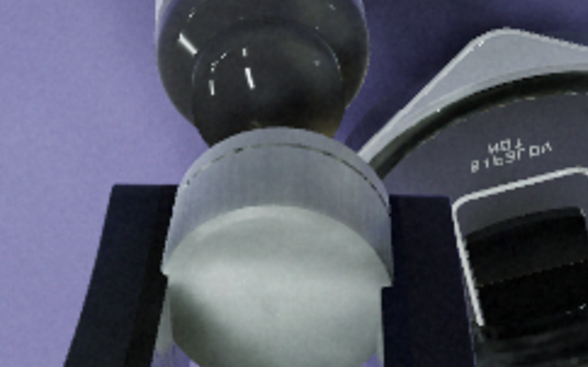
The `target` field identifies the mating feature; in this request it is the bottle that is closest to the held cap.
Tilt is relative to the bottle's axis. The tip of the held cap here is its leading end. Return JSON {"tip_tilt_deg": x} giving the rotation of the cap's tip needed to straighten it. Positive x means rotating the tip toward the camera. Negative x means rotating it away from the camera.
{"tip_tilt_deg": 10}

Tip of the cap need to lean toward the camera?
Yes

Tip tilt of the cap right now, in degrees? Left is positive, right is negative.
-6°

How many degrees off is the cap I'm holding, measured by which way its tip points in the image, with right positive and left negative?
6°

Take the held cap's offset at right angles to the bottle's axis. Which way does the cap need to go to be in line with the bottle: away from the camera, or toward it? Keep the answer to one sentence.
It needs to go toward the camera.
